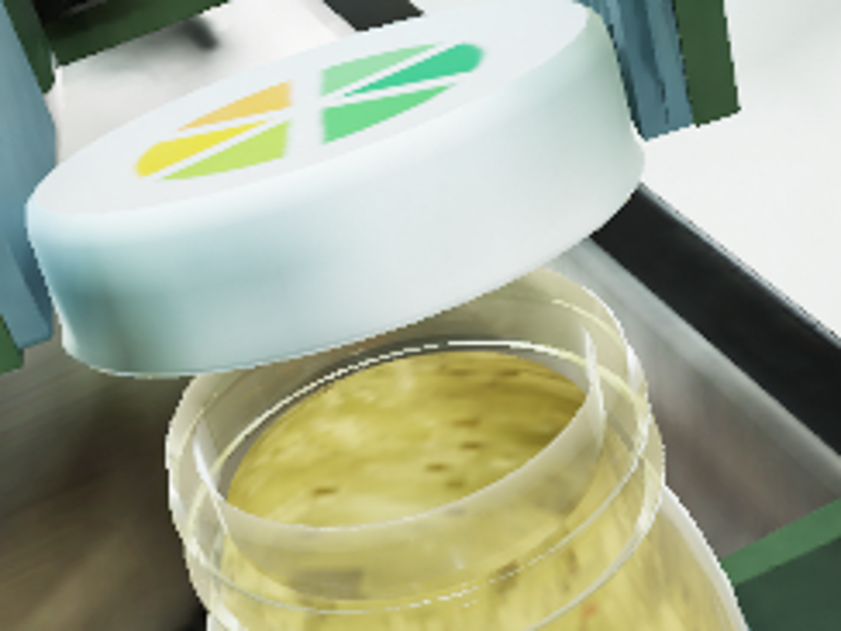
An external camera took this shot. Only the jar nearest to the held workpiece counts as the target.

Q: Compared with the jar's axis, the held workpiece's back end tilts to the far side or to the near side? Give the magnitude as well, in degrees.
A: far side, 14°
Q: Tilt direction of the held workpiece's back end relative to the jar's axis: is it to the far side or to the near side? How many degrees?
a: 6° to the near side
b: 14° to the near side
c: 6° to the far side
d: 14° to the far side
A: d
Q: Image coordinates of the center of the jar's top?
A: (384, 385)
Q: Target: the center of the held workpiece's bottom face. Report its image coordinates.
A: (344, 246)
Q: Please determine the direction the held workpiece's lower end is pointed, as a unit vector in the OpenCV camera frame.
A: [0.31, 0.83, 0.46]
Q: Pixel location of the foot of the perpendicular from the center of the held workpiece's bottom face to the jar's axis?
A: (343, 242)
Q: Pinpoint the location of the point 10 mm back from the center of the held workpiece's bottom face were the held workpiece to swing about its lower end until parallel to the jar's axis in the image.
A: (315, 144)
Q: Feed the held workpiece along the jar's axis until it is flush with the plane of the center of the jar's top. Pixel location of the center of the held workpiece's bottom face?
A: (385, 390)
